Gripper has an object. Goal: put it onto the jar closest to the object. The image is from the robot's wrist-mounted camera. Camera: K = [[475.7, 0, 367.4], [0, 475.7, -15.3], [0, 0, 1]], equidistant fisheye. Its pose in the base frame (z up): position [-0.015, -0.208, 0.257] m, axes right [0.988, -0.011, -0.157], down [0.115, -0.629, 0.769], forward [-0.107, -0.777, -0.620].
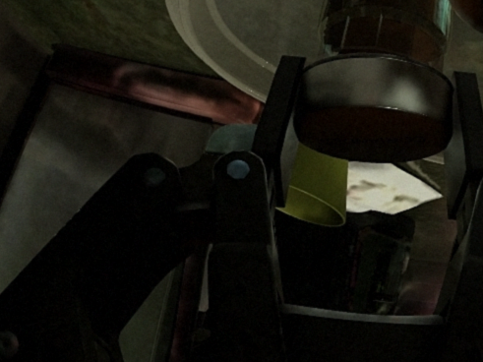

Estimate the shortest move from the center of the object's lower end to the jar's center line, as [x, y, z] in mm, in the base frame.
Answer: [-0.2, -3.3, 0.0]
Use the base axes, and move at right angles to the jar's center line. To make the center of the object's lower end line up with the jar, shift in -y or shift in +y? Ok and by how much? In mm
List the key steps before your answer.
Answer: Move right ≈ 0.0 mm, along [1.00, -0.07, 0.00]
Move away from the camera ≈ 3.3 mm, along [-0.07, -1.00, 0.00]
y: 0.0 × -0.07 + 3.3 × -1.0 = -3.3 mm
So: 3.3 mm -y
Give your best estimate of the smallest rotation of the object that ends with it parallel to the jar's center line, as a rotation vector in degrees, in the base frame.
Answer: [0, -5, 0]
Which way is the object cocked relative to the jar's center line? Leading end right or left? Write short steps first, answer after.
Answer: Leading end at (374, 92)
10 mm back along its center line: (371, 124)
If it were straight, that would be at (368, 124)
The difference has a component of 2.9 px right
At about 3.7 px/mm, that's 2.9 / 3.7 = 0.8 mm
Its back end leans asin(0.8 / 10) = 5° that way, so its leading end points left
So: Left
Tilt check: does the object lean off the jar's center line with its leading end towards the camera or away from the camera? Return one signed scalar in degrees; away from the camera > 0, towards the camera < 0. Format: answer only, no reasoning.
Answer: +1
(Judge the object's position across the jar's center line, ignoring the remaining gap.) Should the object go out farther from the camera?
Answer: Yes
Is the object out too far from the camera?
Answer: No
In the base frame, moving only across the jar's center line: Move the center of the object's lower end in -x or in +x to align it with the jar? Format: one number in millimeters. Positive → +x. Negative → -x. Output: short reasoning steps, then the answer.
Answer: Move right ≈ 0.0 mm, along [1.00, -0.07, 0.00]
Move away from the camera ≈ 3.3 mm, along [-0.07, -1.00, 0.00]
x: 0.0 × 1.0 + 3.3 × -0.07 = -0.2 mm
So: -0.2
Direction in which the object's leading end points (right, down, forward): [0.08, -0.77, 0.63]
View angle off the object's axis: 64°
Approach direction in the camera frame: [0.16, -0.77, 0.62]
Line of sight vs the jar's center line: 63°
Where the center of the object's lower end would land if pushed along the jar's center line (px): (377, 75)
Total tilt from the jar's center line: 5°
